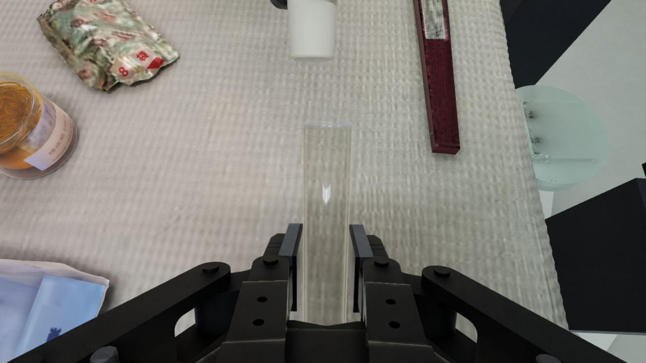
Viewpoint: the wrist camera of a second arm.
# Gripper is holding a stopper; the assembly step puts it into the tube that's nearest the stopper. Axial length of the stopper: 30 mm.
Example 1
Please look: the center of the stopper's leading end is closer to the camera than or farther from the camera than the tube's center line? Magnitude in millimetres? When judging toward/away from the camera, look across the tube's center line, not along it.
Hard to tell from this view: somewhere between 6 mm closer and 18 mm farther. I'd look again from closer, or from another side.
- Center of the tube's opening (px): (327, 122)
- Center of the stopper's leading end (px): (312, 60)
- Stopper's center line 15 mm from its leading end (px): (312, 17)
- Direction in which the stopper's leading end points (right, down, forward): [-0.01, 0.97, 0.23]
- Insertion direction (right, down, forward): [-0.02, 0.97, 0.23]
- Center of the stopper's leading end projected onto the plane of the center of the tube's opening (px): (311, 123)
